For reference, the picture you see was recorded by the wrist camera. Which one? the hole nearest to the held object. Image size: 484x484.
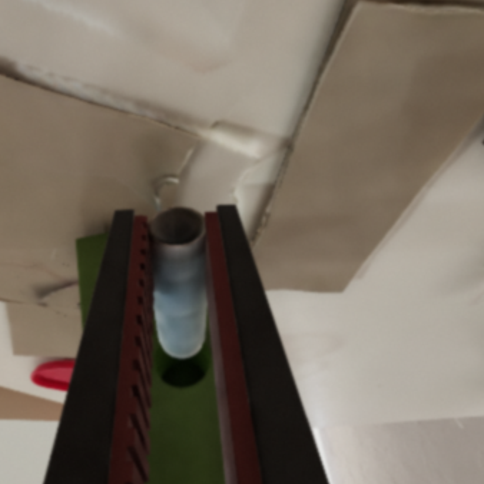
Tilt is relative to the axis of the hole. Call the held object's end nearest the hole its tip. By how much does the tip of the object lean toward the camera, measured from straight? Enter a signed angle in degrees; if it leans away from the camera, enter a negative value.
6°
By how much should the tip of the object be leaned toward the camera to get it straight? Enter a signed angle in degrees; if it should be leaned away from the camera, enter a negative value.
-6°
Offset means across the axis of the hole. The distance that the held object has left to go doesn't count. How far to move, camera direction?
2 mm away from the camera.
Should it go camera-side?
No.
